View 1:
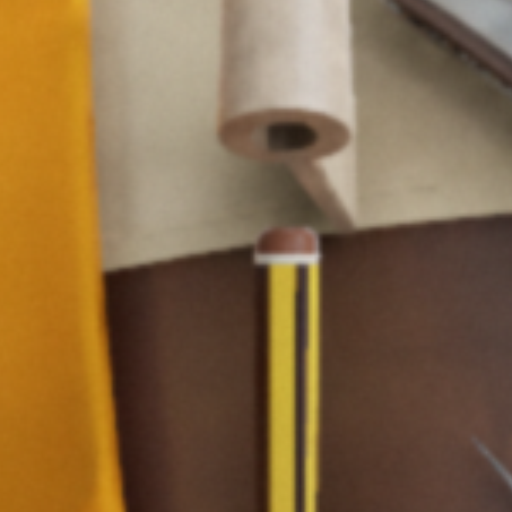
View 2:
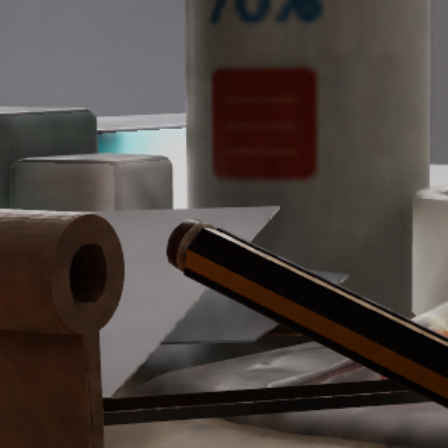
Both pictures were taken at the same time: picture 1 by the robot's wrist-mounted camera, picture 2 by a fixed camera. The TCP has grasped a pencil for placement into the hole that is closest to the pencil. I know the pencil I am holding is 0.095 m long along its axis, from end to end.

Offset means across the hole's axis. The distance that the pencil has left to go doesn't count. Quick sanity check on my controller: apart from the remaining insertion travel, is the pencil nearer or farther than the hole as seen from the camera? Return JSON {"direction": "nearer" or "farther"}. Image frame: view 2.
{"direction": "farther"}
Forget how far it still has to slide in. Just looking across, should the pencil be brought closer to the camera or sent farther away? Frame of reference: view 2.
closer
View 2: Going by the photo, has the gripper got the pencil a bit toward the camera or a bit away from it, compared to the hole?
A bit away from the camera, 0.6 mm.
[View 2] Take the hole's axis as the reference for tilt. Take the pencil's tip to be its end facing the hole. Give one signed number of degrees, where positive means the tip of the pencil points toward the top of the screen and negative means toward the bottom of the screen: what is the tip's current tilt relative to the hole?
19
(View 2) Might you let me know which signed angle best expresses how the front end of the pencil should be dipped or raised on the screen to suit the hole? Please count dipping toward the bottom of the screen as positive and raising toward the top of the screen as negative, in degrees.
+19°
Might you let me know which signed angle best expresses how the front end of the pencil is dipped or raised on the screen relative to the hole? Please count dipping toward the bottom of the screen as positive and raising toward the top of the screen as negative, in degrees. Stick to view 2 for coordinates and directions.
-19°
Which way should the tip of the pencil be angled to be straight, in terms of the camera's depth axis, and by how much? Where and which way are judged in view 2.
Toward the camera, 2°
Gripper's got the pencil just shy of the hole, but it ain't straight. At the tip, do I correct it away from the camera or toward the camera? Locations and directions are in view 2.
Toward
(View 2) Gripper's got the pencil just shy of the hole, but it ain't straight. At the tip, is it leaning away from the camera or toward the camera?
Away
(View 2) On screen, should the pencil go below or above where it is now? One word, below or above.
below
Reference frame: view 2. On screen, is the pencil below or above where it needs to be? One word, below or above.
above
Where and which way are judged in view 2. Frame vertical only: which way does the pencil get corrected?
Toward the bottom
